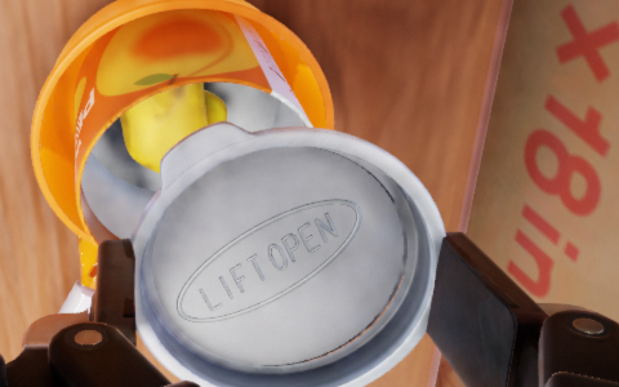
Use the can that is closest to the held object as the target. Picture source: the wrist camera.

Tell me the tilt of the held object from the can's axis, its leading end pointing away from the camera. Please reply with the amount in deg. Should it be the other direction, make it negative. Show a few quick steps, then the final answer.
If it were straight, the held object would be seen about 41° from end-on
It's seen about 32° from end-on
Its tail end leans 41 - 32 = 9° nearer to the camera, so its leading end points further from the camera
Final answer: 9
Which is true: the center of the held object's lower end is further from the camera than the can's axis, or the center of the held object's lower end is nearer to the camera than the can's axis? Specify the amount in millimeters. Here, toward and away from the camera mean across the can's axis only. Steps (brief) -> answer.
Leading end at (277, 259), can at (201, 191)
Gap along the axis ≈ 34.8 mm
Pushed straight in, it lands at (246, 174)
Its miss has a component of 2.4 px nearer to the camera
Scale that way ≈ 3.25 px/mm
Offset = 2.4 / 3.25 = 0.7 mm
Final answer: 0.7 mm nearer
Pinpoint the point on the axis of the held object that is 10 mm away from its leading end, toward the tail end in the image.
(286, 283)
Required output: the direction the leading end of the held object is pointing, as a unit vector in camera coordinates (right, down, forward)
[-0.01, -0.40, 0.92]
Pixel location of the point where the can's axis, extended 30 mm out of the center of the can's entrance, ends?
(221, 264)
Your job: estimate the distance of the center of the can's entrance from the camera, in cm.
20.2 cm
